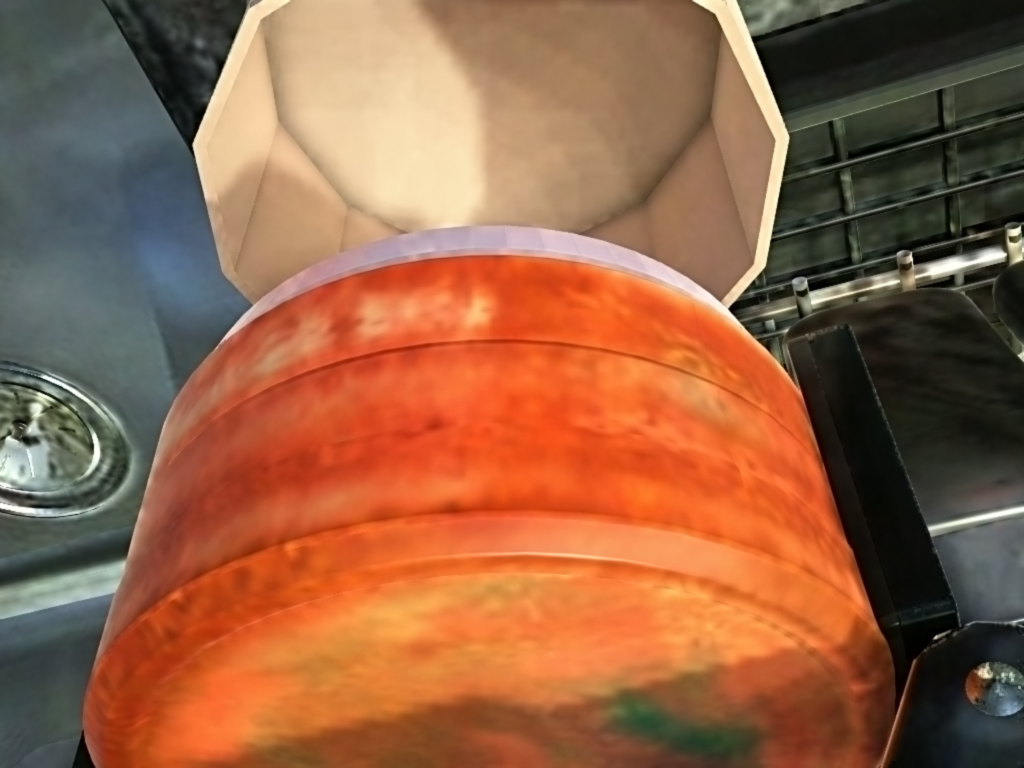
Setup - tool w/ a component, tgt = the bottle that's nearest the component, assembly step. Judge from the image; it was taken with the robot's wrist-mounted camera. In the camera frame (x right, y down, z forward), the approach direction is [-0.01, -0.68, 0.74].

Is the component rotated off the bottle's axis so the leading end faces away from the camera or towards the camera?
towards
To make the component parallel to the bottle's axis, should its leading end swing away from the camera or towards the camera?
away
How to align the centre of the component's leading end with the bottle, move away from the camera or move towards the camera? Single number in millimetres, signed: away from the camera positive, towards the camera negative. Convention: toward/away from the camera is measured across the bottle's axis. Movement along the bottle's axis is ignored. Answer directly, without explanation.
-23
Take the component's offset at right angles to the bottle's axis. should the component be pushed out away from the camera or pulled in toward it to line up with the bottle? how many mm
pulled in toward the camera, 23 mm
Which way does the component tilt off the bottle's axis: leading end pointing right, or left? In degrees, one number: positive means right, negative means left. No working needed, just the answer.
-2
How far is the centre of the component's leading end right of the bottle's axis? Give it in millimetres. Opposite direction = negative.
0
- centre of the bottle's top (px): (491, 207)
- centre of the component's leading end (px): (488, 456)
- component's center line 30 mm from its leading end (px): (495, 696)
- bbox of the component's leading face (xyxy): [191, 221, 780, 616]
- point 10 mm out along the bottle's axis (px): (491, 261)
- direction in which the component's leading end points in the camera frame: [-0.04, -0.71, 0.70]
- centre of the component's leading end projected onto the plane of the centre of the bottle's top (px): (489, 363)
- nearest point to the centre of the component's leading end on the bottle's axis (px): (490, 296)
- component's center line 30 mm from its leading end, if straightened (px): (486, 688)
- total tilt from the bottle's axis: 3 degrees
